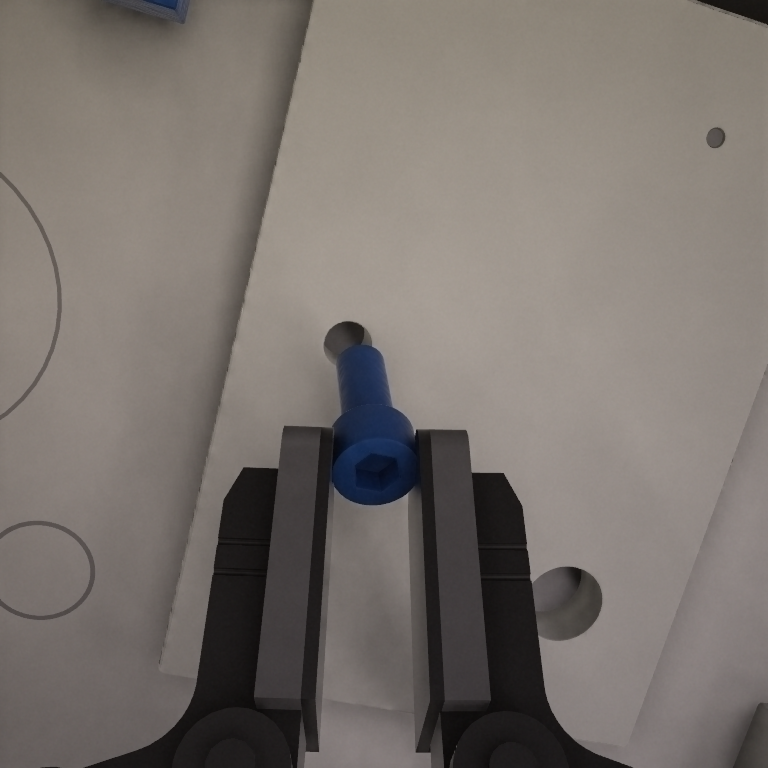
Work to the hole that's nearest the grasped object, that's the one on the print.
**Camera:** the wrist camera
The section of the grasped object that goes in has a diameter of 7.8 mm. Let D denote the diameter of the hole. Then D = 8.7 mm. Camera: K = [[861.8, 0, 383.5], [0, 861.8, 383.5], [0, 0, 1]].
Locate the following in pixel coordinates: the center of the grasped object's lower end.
[360, 363]
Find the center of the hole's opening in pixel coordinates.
[347, 345]
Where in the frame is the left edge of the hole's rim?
[324, 345]
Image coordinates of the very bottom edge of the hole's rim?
[348, 368]
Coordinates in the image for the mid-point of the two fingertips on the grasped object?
[372, 505]
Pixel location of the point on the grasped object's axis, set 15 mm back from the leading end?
[368, 420]
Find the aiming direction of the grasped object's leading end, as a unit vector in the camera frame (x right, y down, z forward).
[-0.10, -0.58, 0.81]
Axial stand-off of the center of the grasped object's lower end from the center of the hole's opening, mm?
Hard to tell when looking along the axis: roughly 13 to 30 mm. A look from the side would settle it.
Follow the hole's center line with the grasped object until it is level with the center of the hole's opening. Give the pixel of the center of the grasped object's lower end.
[348, 336]
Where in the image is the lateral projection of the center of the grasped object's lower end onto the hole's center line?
[359, 373]
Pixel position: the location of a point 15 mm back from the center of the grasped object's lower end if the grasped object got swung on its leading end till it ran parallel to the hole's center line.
[370, 386]
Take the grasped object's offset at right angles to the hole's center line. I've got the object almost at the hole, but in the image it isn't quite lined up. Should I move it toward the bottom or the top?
bottom
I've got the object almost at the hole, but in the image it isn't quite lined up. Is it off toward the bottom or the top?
top
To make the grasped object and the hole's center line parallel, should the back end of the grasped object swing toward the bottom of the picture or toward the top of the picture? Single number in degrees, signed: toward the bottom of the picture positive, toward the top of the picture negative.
-21
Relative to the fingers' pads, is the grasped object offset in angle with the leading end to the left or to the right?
left
